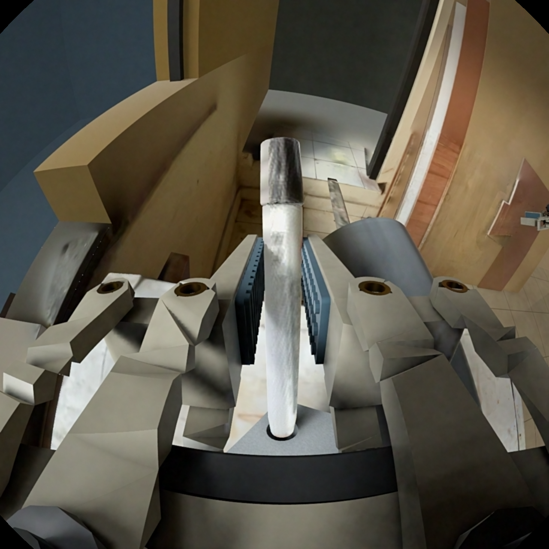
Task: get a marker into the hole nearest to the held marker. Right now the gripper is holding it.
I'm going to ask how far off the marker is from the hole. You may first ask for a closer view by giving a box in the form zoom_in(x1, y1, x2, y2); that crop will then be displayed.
zoom_in(230, 360, 340, 470)
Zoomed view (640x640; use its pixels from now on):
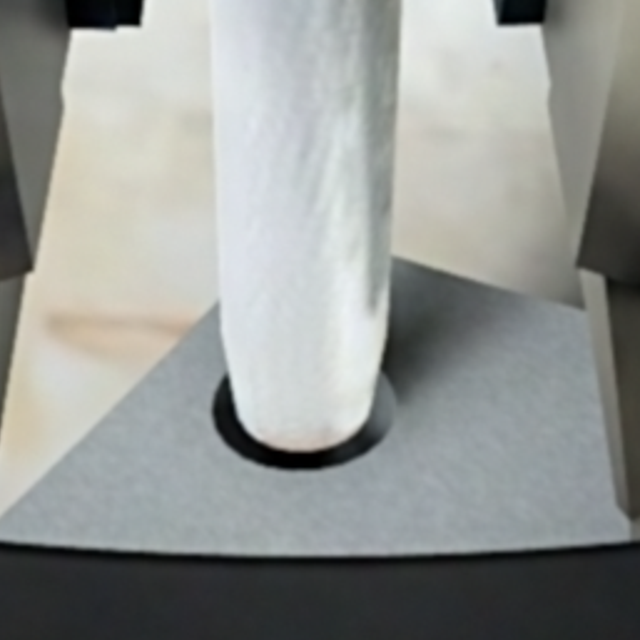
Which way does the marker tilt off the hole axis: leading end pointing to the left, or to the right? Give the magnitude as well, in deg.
left, 1°
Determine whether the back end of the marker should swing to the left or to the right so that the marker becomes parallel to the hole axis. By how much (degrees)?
left, 1°
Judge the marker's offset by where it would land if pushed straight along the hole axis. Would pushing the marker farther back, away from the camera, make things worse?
No
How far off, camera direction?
1.9 mm too close to the camera.
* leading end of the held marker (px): x=301, y=407
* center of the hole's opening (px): x=301, y=402
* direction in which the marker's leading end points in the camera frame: [0.01, 0.98, 0.21]
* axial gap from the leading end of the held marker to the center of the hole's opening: 1.4 mm
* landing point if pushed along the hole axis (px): x=301, y=416
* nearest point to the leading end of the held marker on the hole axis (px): x=301, y=393
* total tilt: 1°
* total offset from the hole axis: 1.9 mm
